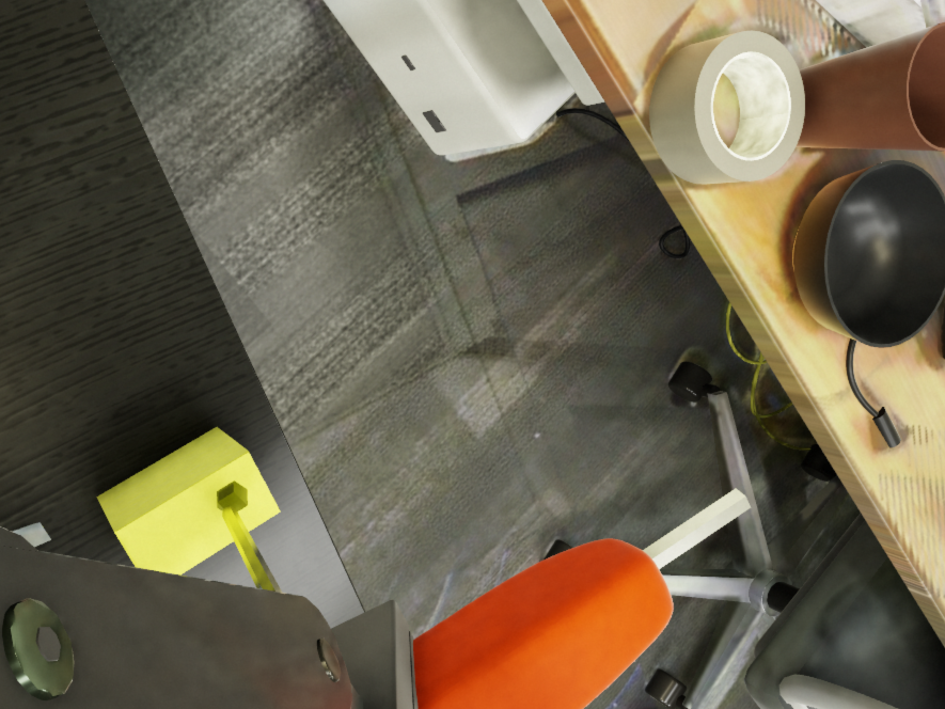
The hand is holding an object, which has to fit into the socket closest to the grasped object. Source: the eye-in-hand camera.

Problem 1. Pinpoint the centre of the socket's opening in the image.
(232, 498)
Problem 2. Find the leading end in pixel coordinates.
(228, 512)
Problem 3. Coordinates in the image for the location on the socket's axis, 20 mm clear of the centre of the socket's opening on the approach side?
(250, 516)
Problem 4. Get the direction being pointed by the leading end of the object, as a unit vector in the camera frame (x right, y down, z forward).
[-0.31, -0.03, 0.95]
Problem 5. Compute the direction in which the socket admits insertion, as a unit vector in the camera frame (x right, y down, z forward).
[-0.40, -0.12, 0.91]
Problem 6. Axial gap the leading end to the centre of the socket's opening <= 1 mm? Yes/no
yes
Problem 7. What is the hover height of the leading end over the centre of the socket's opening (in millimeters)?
0.8 mm
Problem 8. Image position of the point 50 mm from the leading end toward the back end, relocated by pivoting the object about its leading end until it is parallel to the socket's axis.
(278, 565)
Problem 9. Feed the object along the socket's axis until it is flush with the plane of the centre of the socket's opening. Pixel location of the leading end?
(227, 511)
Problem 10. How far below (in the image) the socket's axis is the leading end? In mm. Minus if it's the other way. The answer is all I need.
3.9
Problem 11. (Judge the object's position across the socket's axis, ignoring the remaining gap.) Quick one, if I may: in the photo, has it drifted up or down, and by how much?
Down, 3.9 mm
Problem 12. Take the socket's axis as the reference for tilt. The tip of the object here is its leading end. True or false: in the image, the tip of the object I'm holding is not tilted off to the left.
True
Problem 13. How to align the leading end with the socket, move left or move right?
right
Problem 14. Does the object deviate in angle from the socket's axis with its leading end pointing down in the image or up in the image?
down
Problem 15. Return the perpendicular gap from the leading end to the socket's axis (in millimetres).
4.2 mm
